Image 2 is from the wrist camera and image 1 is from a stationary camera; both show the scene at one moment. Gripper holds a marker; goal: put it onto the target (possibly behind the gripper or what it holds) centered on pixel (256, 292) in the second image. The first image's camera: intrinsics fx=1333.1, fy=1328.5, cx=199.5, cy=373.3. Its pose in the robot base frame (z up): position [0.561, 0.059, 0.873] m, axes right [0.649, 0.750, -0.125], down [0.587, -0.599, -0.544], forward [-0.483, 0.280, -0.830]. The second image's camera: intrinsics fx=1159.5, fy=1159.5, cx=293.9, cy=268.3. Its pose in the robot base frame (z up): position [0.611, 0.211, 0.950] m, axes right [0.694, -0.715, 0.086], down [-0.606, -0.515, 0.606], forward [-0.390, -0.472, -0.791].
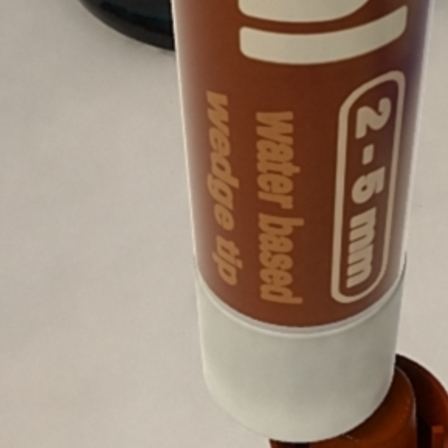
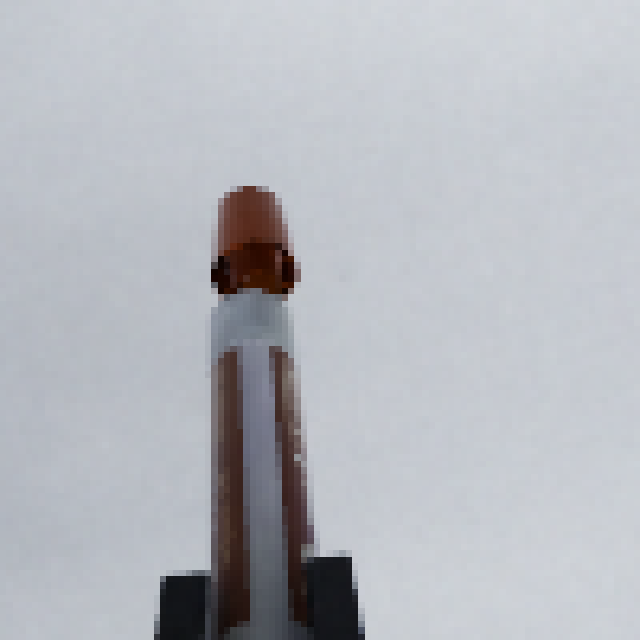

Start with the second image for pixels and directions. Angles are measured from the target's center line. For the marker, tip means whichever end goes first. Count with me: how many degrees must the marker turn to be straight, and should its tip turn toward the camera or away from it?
4 degrees, toward the camera.

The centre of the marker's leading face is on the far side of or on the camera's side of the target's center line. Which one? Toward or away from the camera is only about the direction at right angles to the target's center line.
far side

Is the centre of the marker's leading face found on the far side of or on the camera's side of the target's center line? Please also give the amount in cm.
0.56 cm to the far side

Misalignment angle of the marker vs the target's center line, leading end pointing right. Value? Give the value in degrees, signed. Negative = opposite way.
1

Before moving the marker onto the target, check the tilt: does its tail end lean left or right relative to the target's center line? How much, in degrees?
1 deg left
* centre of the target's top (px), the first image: [360, 396]
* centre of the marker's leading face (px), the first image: [297, 363]
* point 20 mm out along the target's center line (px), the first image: [354, 265]
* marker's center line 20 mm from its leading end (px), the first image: [299, 221]
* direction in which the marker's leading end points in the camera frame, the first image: [0.05, 0.56, 0.83]
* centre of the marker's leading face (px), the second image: [251, 324]
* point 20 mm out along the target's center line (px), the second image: [263, 358]
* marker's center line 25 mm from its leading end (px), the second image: [255, 405]
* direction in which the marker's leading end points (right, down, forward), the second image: [-0.06, -0.55, 0.83]
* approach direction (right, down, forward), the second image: [-0.09, -0.61, 0.79]
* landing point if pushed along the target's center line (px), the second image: [250, 314]
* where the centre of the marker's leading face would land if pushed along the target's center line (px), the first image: [300, 382]

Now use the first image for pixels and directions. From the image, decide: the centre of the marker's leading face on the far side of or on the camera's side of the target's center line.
far side

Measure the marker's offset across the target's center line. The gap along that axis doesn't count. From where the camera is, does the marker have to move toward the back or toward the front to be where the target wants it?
front

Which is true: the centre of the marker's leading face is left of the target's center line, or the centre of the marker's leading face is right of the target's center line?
left

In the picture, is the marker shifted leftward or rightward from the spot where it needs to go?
It's shifted leftward.
